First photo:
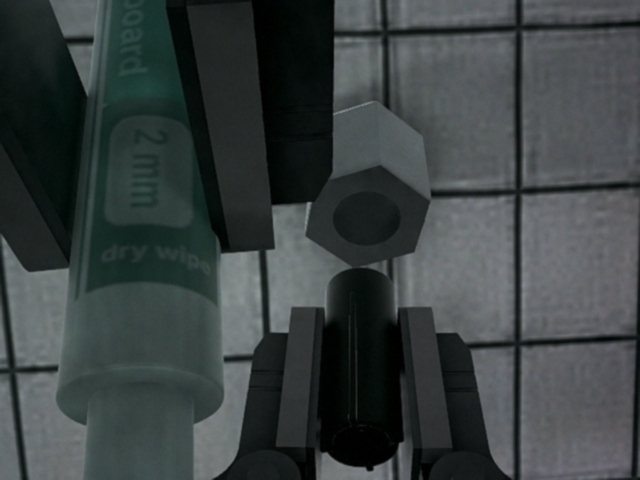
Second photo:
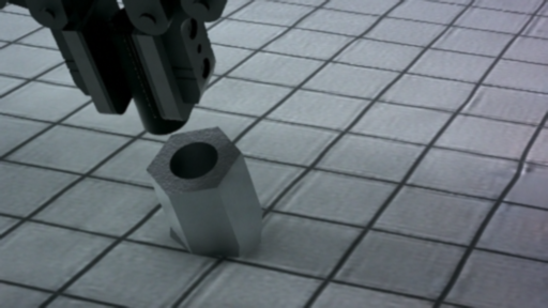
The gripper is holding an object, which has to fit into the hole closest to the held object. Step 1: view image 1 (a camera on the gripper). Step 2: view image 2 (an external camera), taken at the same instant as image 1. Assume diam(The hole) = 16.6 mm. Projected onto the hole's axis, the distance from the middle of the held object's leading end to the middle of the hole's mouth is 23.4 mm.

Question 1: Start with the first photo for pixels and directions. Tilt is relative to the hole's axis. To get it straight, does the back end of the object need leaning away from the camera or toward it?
Away from the camera
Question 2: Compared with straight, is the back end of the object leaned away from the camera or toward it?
Toward the camera
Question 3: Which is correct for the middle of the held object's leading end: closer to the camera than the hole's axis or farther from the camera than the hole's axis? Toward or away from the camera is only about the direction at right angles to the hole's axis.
Farther
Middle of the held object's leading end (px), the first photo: (360, 294)
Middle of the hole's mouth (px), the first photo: (366, 219)
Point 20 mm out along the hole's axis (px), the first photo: (368, 273)
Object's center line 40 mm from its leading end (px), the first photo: (361, 438)
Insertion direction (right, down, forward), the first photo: [0.03, -0.62, 0.78]
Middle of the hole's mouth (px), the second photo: (193, 160)
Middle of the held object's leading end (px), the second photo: (166, 118)
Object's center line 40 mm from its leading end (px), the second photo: (130, 23)
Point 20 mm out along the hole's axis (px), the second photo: (177, 118)
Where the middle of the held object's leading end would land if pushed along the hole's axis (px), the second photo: (185, 167)
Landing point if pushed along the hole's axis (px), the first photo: (359, 229)
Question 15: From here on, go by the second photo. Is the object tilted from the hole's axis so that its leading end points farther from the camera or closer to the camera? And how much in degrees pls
Closer, 1 degree
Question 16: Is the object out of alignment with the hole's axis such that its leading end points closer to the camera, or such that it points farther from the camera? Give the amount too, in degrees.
Closer, 1 degree
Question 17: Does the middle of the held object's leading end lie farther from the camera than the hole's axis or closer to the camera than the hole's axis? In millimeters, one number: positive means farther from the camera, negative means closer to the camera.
-2
